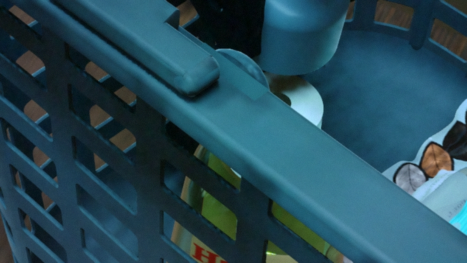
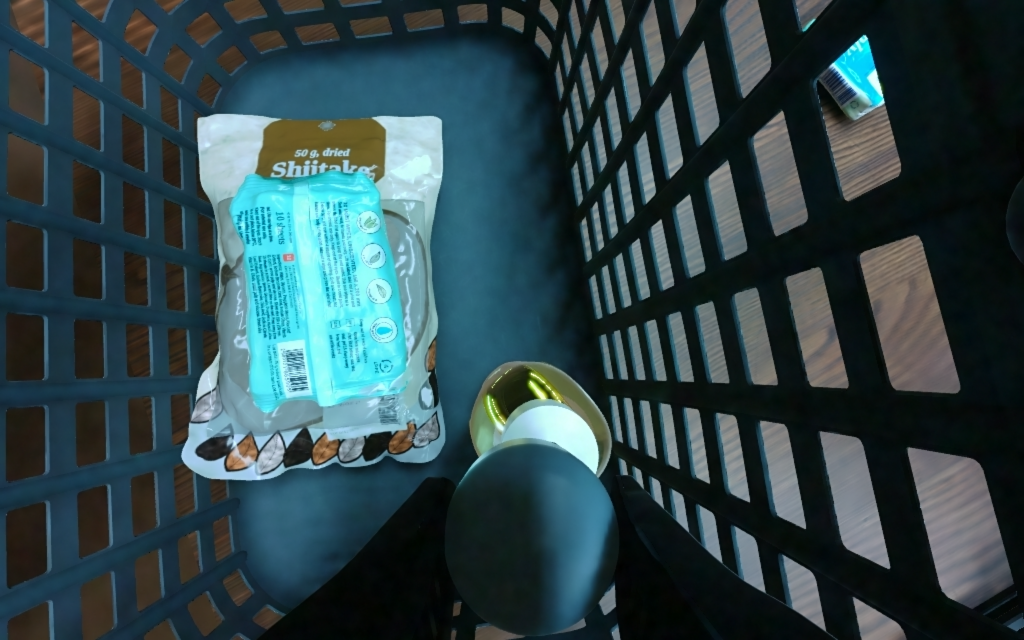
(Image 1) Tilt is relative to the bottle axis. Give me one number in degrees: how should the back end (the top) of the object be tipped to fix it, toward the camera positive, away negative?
-5°

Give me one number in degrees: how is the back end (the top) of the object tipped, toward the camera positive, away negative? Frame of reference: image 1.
+5°

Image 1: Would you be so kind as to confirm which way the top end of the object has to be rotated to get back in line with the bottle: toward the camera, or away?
Away

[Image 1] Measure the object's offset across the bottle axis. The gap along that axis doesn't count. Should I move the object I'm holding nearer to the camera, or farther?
I should move it nearer.

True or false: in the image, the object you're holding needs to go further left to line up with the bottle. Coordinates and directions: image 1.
False

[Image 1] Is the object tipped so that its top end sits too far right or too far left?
right

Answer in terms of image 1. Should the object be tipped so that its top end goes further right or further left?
left
